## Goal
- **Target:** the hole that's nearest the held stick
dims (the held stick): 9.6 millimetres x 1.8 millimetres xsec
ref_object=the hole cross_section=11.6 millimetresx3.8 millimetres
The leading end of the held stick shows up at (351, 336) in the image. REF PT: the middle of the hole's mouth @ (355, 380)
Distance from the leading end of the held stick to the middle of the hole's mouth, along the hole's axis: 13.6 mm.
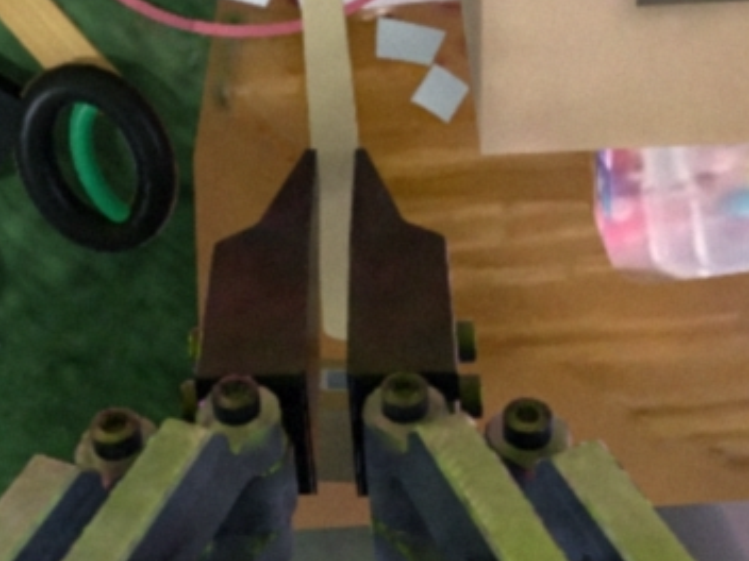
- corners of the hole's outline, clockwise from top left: (325, 370), (386, 373), (385, 391), (323, 388)
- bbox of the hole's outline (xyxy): [323, 370, 386, 391]
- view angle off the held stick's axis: 35°
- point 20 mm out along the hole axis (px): (350, 328)
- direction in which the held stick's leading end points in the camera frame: [0.05, 0.70, 0.72]
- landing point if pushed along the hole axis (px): (354, 372)
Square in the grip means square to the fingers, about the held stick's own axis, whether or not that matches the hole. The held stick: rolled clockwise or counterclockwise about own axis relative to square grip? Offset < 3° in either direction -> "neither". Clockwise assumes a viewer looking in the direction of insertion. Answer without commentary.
neither
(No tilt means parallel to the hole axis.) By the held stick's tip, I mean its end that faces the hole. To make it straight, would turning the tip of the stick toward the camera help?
No
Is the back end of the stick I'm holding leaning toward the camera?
No.
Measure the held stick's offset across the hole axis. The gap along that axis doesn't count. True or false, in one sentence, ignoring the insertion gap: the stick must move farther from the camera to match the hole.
False, it must not move farther from the camera.
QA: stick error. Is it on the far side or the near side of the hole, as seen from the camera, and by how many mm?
Far side, 1.9 mm
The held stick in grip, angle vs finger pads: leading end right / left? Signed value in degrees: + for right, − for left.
0
